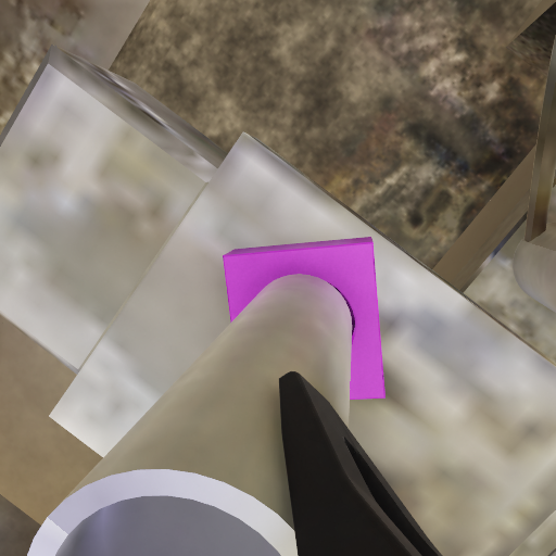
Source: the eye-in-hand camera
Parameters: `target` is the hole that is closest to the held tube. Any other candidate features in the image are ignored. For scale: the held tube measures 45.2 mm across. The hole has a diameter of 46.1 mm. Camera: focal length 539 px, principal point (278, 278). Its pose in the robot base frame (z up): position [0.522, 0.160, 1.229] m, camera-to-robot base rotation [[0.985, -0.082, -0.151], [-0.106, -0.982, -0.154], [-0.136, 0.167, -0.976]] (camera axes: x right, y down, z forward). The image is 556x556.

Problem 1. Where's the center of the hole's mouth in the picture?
(304, 326)

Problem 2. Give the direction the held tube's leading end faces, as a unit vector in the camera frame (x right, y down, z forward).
[0.14, -0.16, 0.98]

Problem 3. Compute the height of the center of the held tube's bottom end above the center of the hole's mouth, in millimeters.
9 mm

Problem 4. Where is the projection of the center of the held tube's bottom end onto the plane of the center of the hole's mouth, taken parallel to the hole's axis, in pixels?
(301, 320)

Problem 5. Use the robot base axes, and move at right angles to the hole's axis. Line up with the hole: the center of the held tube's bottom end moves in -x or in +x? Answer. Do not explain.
+x

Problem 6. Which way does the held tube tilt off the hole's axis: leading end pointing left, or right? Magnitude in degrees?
Right, 1°

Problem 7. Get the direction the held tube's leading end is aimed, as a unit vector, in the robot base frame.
[0.01, -0.01, -1.00]

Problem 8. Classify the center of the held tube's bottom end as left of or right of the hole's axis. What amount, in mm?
Left, 2 mm

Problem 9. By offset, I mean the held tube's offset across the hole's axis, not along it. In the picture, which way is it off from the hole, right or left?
left

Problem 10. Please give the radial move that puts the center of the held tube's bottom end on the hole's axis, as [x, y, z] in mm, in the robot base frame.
[0.8, -2.9, 0.0]

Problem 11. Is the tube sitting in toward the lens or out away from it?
in

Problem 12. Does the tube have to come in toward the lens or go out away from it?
out

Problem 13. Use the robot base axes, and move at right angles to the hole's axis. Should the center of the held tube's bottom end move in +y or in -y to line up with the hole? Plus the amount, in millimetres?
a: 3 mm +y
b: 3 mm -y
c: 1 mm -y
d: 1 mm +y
b
